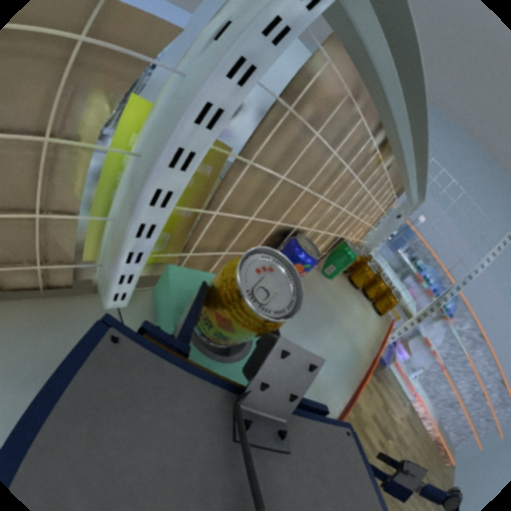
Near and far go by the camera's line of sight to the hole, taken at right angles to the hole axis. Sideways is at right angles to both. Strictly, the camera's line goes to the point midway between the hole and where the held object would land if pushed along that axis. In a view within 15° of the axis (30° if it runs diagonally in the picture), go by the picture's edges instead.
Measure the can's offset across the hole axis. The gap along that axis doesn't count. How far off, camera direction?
5.2 mm too close to the camera.
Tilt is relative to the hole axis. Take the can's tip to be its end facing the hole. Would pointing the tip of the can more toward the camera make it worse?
No
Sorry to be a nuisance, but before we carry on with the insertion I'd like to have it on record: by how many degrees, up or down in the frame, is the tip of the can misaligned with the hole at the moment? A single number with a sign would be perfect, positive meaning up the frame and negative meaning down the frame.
+6°
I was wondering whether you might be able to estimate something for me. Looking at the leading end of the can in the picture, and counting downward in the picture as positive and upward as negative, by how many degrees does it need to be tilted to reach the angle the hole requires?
+6°
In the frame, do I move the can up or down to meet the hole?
down
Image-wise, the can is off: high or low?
High
